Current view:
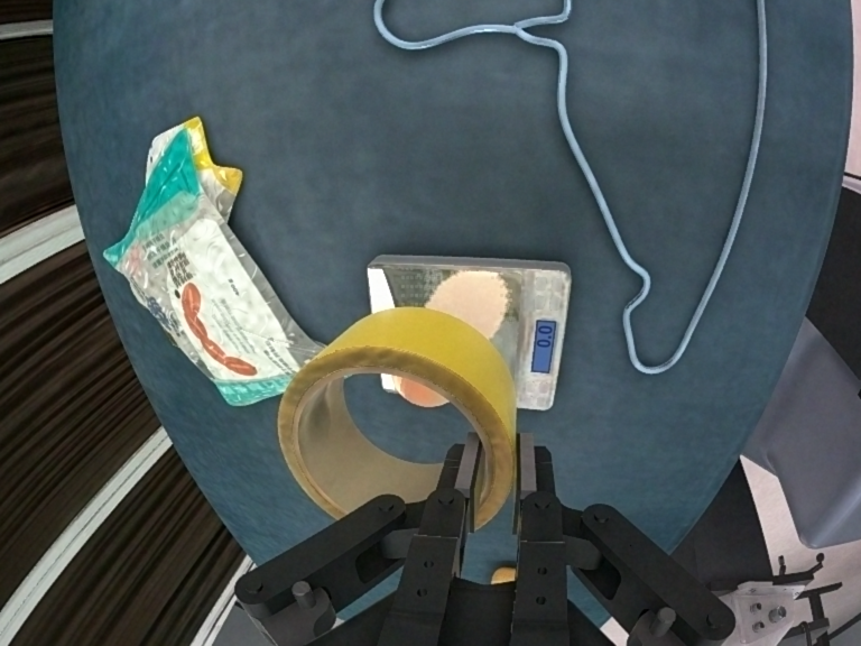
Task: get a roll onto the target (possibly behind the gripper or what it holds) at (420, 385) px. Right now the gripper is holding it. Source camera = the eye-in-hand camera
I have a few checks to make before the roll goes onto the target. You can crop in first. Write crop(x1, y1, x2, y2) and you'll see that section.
crop(300, 260, 560, 520)
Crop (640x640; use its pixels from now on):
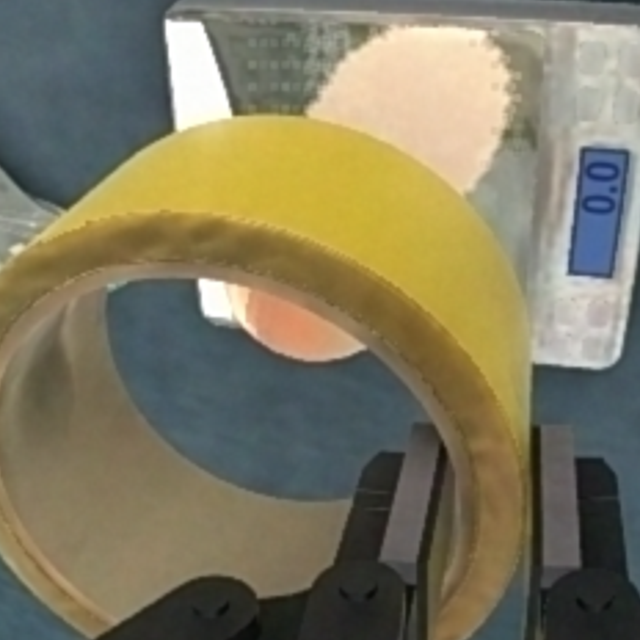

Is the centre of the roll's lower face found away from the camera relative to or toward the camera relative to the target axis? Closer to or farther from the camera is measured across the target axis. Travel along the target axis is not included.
Toward

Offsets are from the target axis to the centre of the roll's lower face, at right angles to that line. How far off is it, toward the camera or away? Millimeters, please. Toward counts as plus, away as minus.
+3 mm

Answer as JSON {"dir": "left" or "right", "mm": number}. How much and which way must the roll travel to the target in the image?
{"dir": "left", "mm": 2}

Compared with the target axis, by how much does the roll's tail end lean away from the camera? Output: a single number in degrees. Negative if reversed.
-12.7
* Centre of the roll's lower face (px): [285, 348]
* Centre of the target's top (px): [294, 309]
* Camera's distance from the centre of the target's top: 22.0 cm
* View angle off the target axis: 42.8°
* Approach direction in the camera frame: [0.27, -0.49, 0.83]
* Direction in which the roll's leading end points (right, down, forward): [0.20, -0.31, 0.93]
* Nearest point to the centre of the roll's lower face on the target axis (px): [274, 352]
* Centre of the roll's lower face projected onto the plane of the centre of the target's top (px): [305, 304]
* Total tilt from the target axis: 12.7°
